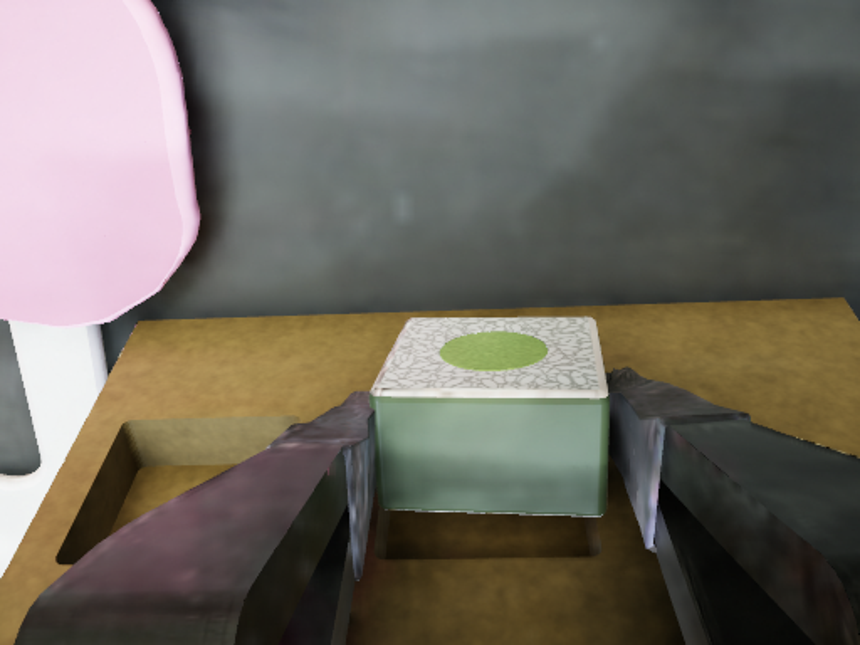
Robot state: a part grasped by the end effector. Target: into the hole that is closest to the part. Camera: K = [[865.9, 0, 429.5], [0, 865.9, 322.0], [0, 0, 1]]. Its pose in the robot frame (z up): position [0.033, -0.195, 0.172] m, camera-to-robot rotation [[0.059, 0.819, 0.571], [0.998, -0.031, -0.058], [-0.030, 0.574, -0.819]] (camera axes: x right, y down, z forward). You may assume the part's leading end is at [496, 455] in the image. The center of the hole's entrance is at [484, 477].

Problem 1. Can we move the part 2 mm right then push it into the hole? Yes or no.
No. That move goes the wrong way. Tilt the part's tail end 12 degrees to the near side, pivoting on its leading end. Roll it 5 degrees counterclockwise, as seen from its tail end. Shift the part 2 mm left. Then guide it straight in.

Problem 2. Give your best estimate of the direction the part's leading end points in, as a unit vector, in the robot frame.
[0.98, 0.00, 0.20]

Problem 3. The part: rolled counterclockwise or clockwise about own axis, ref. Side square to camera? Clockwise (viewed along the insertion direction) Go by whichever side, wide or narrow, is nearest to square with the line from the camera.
Clockwise

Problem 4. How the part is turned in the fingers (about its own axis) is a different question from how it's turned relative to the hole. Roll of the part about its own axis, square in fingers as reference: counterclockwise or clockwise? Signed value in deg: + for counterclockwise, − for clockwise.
-7

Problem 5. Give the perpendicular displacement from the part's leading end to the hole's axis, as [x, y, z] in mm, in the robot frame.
[0.0, -2.4, 0.0]

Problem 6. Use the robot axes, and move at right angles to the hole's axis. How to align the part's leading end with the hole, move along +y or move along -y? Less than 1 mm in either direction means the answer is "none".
-y

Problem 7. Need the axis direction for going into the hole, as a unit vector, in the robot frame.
[1.00, 0.00, 0.00]
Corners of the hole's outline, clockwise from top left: [388, 413], [577, 408], [602, 556], [373, 560]
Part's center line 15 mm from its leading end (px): [494, 382]
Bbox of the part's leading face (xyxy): [376, 405, 607, 519]
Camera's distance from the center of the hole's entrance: 16.5 cm
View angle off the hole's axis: 45 degrees
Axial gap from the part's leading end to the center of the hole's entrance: 5 mm
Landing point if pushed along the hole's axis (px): [497, 477]
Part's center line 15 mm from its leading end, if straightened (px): [495, 392]
